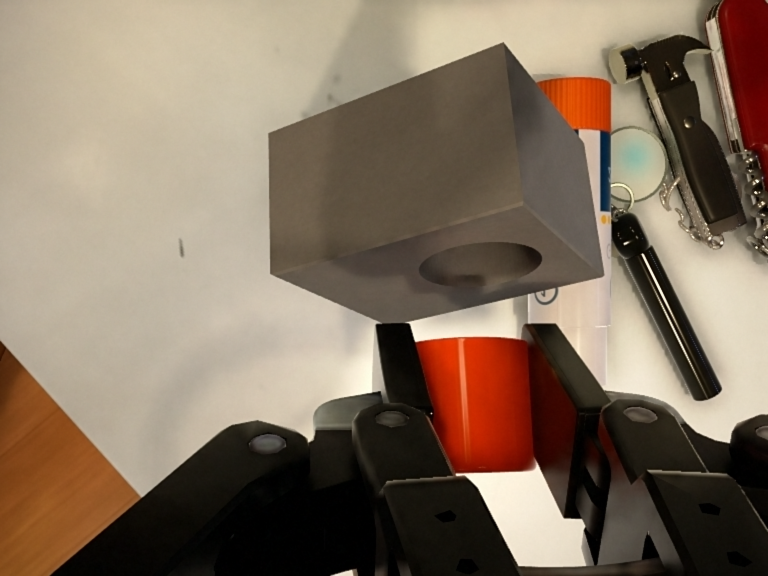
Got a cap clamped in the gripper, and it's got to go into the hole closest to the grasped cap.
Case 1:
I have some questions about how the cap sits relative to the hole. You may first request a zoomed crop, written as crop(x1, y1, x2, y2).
crop(220, 100, 630, 510)
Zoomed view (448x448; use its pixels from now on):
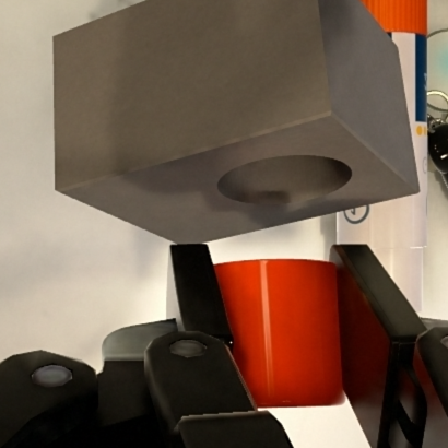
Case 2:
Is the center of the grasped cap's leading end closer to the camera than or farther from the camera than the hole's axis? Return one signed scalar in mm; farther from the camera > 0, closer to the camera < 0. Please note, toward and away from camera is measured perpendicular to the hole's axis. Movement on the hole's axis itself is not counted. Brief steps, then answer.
Leading end at (265, 269), hole at (284, 181)
Gap along the axis ≈ 22.4 mm
Pushed straight in, it lands at (255, 159)
Its miss has a component of 25.1 px closer to the camera
Scale that way ≈ 1.8 px/mm
Offset = 25.1 / 1.8 = 13.9 mm
=> -13.9
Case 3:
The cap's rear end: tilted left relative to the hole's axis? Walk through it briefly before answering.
Leading end at (265, 269)
20 mm back along its center line: (270, 378)
If it were straight, that would be at (275, 376)
The difference has a component of 5.2 px left
At about 5.54 px/mm, that's 5.2 / 5.54 = 0.9 mm
Its rear end leans asin(0.9 / 20) = 3° that way, so its leading end points right
=> yes
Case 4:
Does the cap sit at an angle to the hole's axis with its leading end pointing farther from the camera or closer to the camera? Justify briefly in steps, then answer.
Leading end at (265, 269)
20 mm back along its center line: (270, 378)
If it were straight, that would be at (275, 376)
The difference has a component of 2.1 px farther from the camera
At about 0.85 px/mm, that's 2.1 / 0.85 = 2.5 mm
Its rear end leans asin(2.5 / 20) = 7° that way, so its leading end points closer to the camera
=> closer
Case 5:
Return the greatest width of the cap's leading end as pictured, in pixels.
146
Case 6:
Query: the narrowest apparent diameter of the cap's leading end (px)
20
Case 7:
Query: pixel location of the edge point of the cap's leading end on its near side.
(262, 258)
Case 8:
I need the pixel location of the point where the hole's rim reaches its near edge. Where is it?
(282, 156)
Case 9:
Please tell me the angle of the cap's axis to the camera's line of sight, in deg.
82
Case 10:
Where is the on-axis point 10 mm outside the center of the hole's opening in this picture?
(288, 226)
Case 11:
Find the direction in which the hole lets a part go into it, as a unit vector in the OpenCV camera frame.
[-0.06, -0.94, 0.34]
